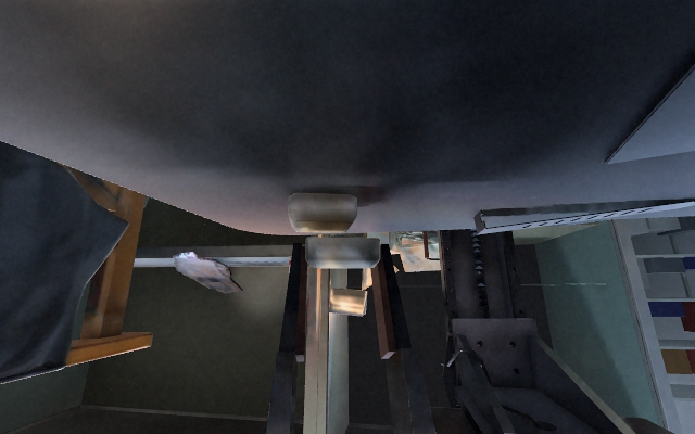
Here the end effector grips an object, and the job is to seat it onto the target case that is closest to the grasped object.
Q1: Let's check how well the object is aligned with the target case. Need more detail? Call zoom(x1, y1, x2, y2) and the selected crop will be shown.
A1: zoom(240, 120, 430, 310)
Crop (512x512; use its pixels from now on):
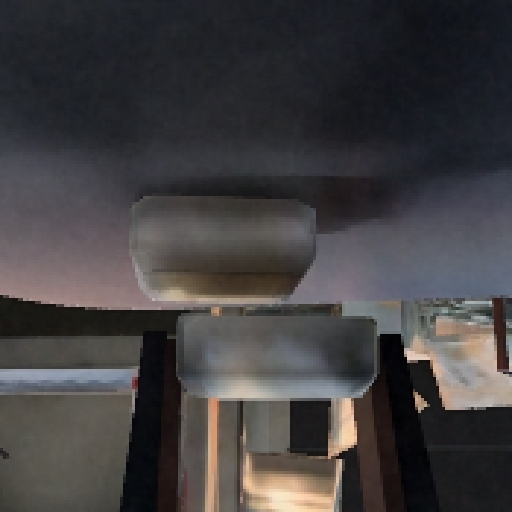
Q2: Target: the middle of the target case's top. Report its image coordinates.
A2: [220, 290]
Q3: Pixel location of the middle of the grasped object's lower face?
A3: [272, 317]
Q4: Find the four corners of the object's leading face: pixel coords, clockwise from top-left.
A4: [176, 313], [384, 317], [346, 319], [182, 316]
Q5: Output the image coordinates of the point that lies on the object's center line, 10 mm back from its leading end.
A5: [271, 372]
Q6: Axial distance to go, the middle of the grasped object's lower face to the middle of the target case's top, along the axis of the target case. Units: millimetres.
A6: 6.8 mm
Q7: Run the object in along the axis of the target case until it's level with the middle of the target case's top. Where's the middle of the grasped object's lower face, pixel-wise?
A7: [272, 280]
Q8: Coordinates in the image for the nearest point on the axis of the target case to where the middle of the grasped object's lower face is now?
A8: [220, 324]
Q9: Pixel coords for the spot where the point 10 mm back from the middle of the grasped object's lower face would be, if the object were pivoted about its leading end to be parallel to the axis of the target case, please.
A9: [272, 372]
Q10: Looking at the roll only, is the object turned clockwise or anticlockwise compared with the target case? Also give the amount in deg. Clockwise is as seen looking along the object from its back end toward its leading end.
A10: 1° anticlockwise
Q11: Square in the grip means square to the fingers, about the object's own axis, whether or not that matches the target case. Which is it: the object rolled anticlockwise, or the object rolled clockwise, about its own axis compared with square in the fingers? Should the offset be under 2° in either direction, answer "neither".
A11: neither
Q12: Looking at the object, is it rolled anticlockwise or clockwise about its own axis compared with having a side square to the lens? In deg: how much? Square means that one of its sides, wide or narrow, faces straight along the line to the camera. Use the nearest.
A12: 5° clockwise
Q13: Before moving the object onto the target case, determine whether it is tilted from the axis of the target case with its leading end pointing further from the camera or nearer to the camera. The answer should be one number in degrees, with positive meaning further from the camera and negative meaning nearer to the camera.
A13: -9
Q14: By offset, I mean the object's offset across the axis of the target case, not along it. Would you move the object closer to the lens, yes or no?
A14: No
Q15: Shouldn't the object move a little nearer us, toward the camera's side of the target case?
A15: No
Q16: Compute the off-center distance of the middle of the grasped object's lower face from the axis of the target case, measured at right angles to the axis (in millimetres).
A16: 13.0
